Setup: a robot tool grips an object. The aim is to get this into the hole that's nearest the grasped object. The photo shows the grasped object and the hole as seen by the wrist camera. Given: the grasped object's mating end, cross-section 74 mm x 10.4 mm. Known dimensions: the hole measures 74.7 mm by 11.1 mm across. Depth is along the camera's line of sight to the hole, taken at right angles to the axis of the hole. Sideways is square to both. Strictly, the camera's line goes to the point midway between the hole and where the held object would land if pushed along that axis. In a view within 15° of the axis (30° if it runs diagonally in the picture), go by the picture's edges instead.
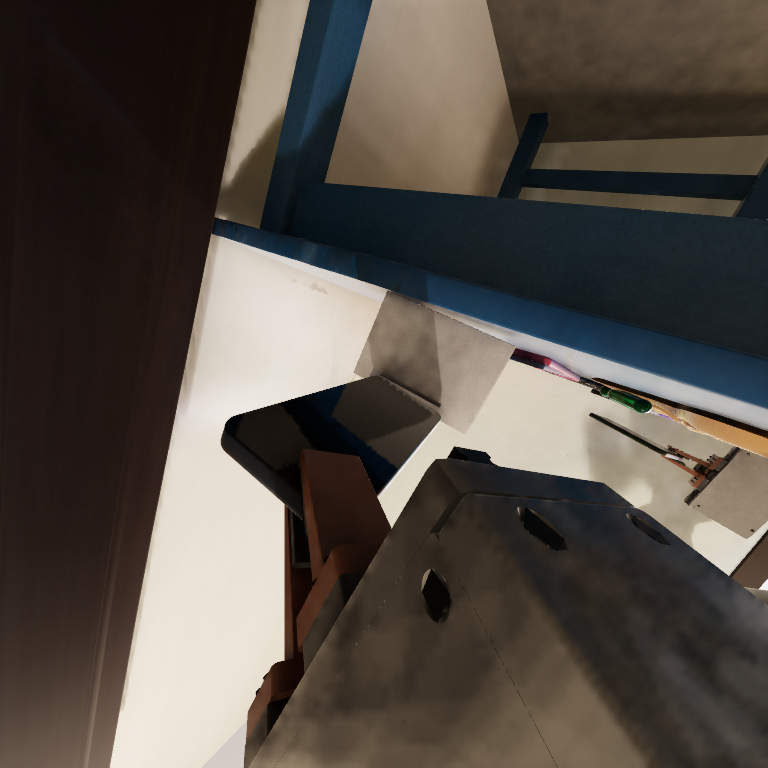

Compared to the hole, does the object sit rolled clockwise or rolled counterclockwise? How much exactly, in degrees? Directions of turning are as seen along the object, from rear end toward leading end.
Clockwise, 3 deg
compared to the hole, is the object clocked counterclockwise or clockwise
clockwise
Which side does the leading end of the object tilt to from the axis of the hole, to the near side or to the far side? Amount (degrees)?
Near side, 3 deg
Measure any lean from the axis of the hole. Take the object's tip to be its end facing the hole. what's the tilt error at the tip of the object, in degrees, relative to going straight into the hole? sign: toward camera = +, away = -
+3°
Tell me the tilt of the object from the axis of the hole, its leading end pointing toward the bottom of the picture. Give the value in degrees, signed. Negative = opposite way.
-1
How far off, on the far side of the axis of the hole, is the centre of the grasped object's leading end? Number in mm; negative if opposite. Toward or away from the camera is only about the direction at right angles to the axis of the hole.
-0.5
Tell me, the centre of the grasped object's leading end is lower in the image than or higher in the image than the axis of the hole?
Lower
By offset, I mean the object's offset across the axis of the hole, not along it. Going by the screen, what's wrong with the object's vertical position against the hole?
It's low
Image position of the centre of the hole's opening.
(403, 390)
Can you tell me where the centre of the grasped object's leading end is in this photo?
(407, 398)
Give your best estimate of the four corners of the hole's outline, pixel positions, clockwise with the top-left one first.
(373, 367), (441, 404), (436, 414), (369, 377)
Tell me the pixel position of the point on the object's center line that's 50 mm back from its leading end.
(386, 411)
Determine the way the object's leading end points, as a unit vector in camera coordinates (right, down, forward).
[0.40, -0.15, 0.90]
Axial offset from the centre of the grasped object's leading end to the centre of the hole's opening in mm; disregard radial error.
Can't tell exactly from this far: roughly 0 to 22 mm. A closer look would help.
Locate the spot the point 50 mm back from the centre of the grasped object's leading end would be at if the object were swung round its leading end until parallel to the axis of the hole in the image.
(388, 408)
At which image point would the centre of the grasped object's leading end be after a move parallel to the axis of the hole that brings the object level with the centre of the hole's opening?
(408, 398)
